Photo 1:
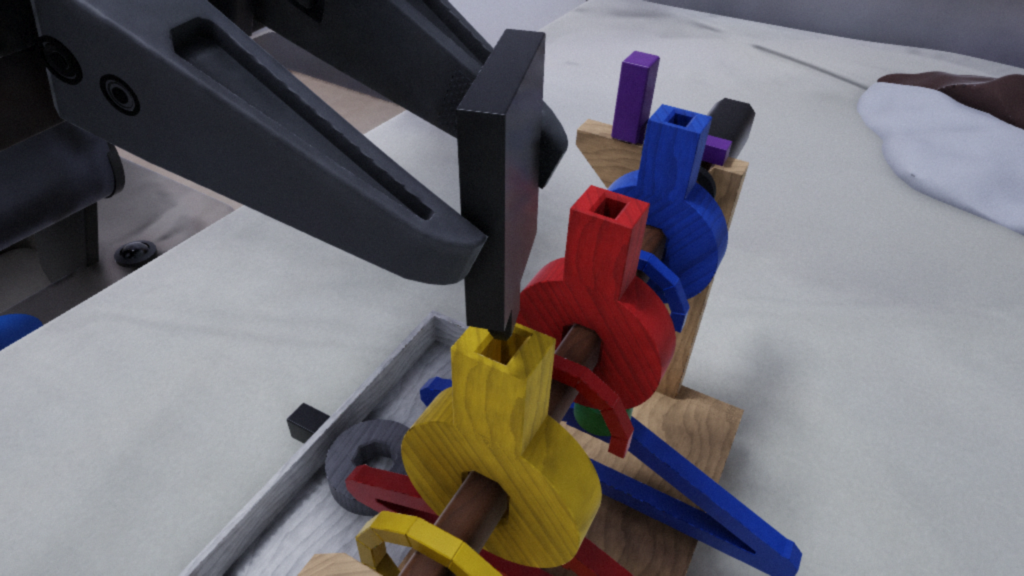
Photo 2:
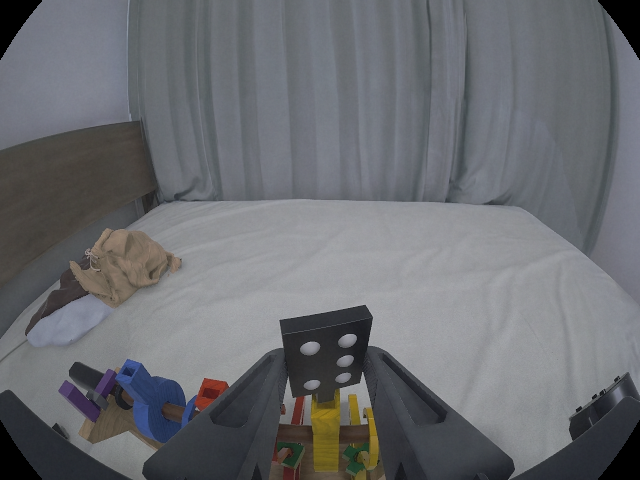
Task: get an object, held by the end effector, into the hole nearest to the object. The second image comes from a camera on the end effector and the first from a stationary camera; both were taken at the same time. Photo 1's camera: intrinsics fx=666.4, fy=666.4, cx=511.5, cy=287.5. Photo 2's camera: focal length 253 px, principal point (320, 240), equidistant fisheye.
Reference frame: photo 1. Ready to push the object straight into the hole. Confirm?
Not yet. Roll the object 16° clockwise, as seen from its top. Then push it straight in.
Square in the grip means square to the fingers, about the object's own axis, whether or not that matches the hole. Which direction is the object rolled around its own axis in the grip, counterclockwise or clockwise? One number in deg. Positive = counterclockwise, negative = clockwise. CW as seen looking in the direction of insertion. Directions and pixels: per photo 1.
15
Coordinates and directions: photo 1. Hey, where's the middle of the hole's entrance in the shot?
(503, 342)
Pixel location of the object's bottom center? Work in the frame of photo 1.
(503, 330)
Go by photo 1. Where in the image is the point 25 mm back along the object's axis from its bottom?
(504, 234)
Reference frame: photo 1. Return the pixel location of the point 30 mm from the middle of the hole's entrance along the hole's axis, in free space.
(508, 226)
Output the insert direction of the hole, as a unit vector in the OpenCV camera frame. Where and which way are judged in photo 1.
[-0.04, 0.76, 0.65]
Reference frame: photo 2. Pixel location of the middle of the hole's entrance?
(325, 402)
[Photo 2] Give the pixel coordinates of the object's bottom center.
(324, 400)
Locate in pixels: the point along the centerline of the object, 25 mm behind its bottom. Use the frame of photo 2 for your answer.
(325, 373)
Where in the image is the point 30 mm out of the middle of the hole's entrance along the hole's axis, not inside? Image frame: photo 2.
(324, 369)
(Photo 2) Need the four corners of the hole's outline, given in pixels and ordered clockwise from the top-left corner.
(315, 396), (336, 396), (336, 408), (315, 408)
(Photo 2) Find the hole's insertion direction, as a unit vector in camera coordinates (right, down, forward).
[0.03, 0.90, 0.44]
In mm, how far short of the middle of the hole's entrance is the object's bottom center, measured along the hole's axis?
3.2 mm
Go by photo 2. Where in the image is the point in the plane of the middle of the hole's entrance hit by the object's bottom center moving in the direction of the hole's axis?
(324, 402)
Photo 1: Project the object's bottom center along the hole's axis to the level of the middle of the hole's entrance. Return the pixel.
(503, 341)
